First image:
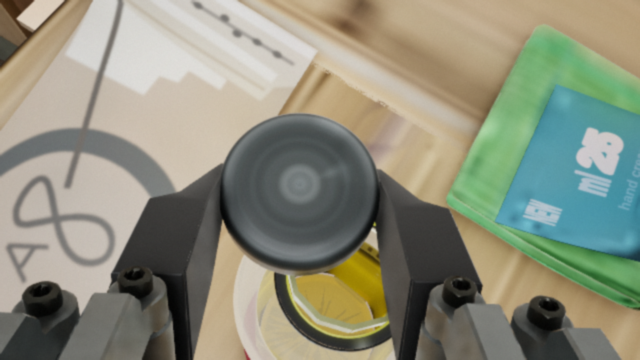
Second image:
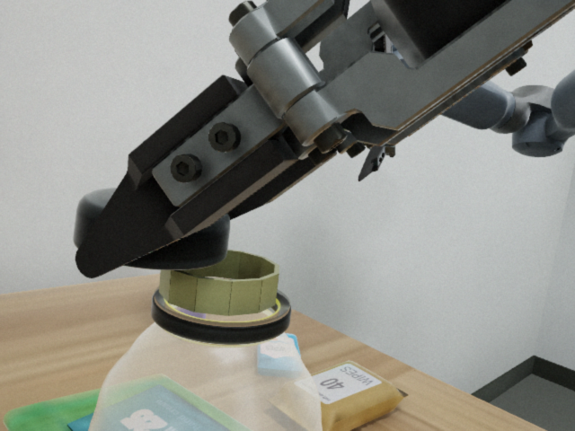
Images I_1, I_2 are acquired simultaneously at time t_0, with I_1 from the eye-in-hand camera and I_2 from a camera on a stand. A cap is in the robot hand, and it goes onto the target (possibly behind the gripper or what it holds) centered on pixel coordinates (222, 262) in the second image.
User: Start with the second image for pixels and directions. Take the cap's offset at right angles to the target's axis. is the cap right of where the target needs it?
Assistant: no

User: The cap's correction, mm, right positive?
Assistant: 20.0 mm

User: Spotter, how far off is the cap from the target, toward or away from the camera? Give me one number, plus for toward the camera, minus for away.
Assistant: +7.2 mm

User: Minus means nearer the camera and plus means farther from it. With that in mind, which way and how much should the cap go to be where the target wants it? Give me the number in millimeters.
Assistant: +7.2 mm

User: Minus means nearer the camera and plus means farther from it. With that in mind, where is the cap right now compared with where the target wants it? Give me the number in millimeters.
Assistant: -7.2 mm

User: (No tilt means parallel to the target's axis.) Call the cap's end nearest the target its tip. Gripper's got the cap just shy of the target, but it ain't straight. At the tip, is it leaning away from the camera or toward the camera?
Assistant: Away

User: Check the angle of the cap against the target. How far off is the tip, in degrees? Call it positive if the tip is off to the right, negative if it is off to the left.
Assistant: -2°

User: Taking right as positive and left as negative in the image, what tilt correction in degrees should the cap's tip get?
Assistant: 2°

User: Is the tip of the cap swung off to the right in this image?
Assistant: No.
